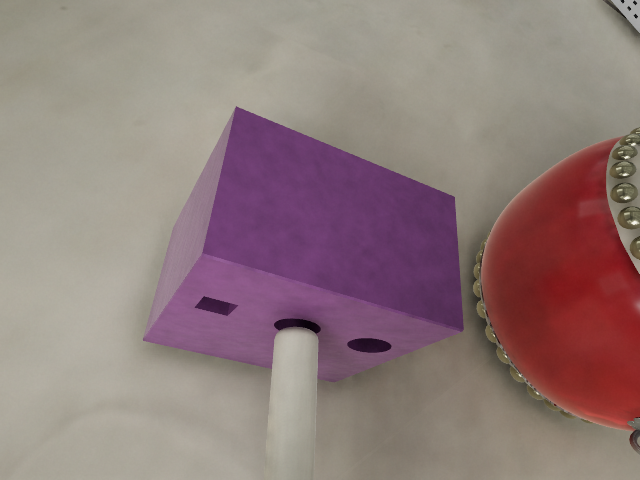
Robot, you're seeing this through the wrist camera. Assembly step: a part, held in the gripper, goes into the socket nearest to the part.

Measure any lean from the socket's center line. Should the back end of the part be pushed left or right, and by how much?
Left, 3°
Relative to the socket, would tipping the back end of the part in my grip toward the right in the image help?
No
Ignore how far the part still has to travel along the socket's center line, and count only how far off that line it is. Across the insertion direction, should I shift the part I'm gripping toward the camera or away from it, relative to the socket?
I should shift it away from the camera.
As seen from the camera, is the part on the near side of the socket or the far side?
near
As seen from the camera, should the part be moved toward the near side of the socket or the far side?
far
